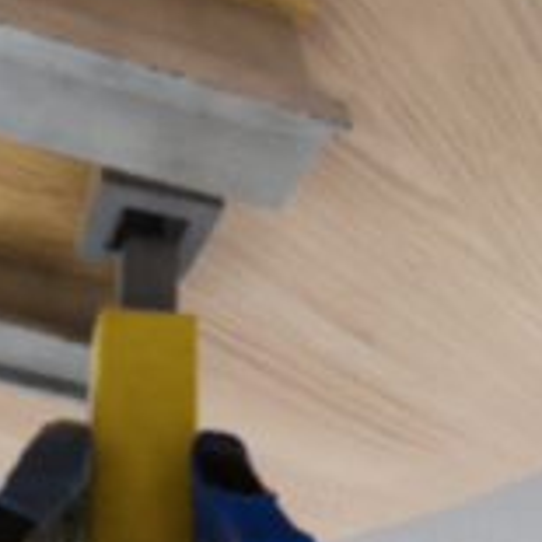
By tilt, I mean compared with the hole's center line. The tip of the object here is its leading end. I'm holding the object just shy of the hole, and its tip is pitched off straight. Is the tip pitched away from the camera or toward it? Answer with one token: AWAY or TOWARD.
TOWARD
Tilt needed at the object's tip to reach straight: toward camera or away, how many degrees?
Away, 12°
